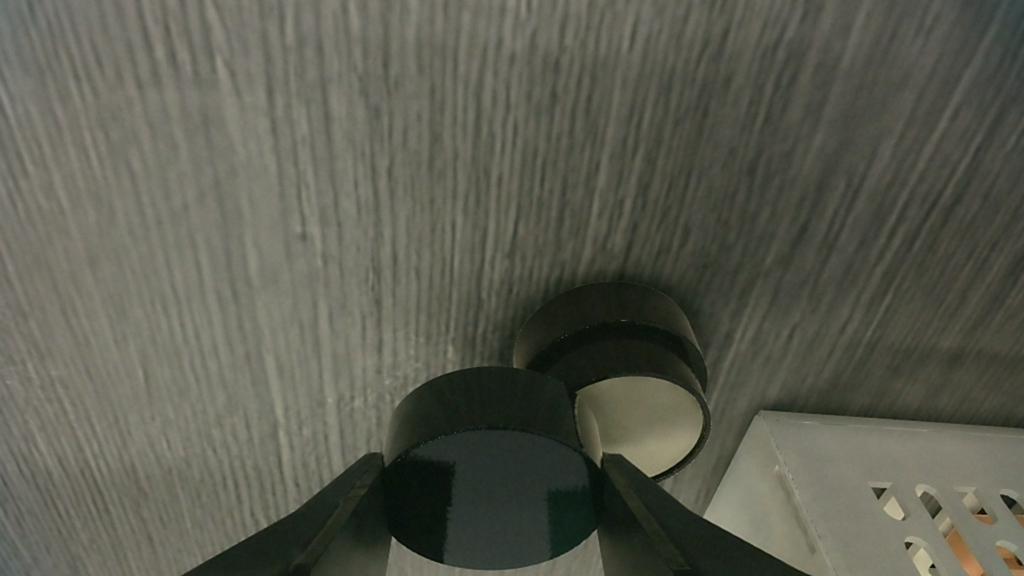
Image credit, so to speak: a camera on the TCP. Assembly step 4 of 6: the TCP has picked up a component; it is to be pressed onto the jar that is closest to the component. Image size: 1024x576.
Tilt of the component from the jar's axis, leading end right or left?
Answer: right
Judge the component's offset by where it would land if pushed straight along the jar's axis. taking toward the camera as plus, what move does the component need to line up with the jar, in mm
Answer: -8.7 mm
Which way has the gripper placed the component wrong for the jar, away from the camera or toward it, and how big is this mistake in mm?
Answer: Toward the camera, 8.7 mm.
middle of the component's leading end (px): [492, 443]
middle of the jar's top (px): [622, 437]
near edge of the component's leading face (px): [475, 366]
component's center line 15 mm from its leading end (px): [492, 503]
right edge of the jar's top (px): [712, 425]
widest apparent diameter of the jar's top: 180 px
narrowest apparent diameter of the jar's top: 118 px
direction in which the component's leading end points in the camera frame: [-0.02, -0.59, 0.81]
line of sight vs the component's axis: 49°
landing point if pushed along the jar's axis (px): [492, 427]
